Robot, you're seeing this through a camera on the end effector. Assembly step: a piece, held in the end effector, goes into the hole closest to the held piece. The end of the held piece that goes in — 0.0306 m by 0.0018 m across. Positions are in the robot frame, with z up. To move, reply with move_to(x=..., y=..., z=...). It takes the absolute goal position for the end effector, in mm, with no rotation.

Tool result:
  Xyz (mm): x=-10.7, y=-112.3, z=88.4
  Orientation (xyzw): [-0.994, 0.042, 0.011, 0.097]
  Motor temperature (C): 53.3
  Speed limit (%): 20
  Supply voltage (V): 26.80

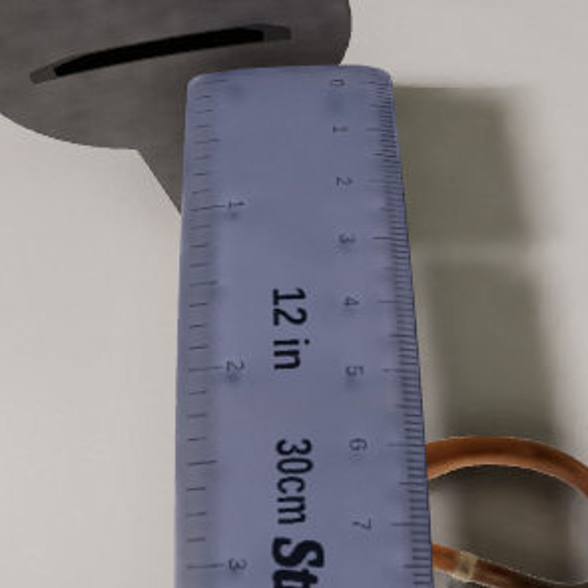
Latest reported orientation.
[-0.994, 0.042, 0.011, 0.097]

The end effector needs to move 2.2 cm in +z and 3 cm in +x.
move_to(x=19.3, y=-112.3, z=110.4)
